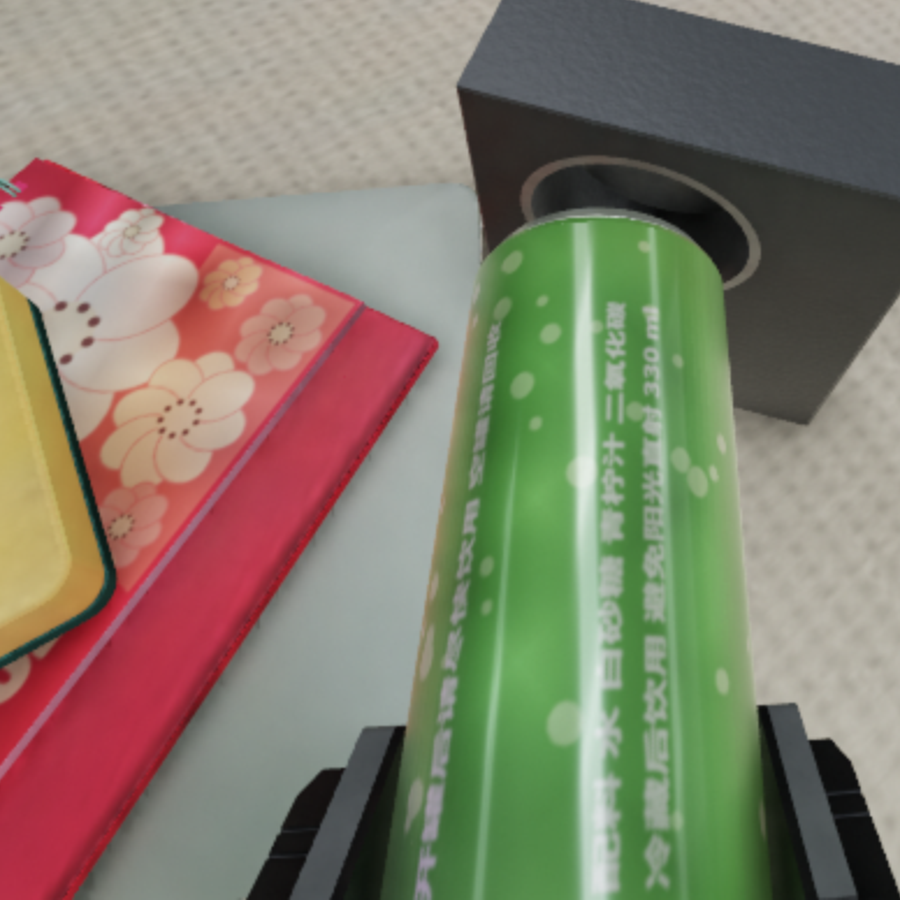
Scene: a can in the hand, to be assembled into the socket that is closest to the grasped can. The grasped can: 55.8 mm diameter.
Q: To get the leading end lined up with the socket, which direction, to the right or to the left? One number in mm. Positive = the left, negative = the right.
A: -6.2

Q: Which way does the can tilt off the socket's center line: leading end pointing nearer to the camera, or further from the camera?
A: further

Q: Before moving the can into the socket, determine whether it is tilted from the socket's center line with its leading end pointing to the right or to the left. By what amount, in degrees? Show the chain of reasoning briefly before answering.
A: Leading end at (601, 269)
50 mm back along its center line: (593, 487)
If it were straight, that would be at (528, 487)
The difference has a component of 61.7 px to the right
At about 5.13 px/mm, that's 61.7 / 5.13 = 12.0 mm
Its rear end leans asin(12.0 / 50) = 14° that way, so its leading end points to the left
Answer: left, 14°

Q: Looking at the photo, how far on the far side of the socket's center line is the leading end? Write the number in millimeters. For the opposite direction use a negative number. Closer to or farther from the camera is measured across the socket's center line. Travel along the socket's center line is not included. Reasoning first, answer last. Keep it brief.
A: Leading end at (601, 269), socket at (639, 232)
Gap along the axis ≈ 22.4 mm
Pushed straight in, it lands at (627, 192)
Its miss has a component of 35.2 px nearer to the camera
Scale that way ≈ 2.0 px/mm
Offset = 35.2 / 2.0 = 17.6 mm
Answer: -17.6
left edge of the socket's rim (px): (531, 199)
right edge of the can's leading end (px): (703, 279)
